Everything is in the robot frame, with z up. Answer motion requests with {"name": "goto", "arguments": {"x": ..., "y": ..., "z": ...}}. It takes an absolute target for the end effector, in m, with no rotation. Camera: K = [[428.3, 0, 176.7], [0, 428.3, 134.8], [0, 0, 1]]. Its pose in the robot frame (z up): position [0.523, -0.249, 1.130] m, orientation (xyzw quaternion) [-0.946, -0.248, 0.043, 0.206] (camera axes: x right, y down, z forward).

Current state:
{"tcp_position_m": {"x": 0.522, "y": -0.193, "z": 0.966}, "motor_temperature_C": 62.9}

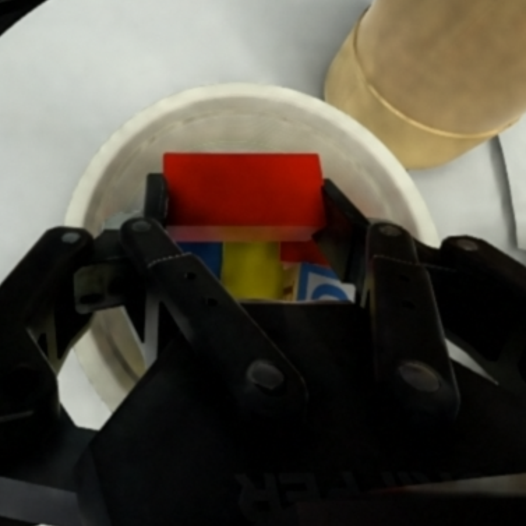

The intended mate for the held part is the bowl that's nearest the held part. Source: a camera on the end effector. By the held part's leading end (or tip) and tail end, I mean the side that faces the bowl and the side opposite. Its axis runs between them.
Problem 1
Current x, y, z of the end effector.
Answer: {"x": 0.522, "y": -0.193, "z": 0.966}

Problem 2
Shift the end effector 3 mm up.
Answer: {"name": "goto", "arguments": {"x": 0.522, "y": -0.193, "z": 0.969}}

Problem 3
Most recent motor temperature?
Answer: 62.9 C

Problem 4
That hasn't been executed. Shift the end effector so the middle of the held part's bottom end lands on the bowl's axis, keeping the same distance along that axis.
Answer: {"name": "goto", "arguments": {"x": 0.536, "y": -0.203, "z": 0.966}}
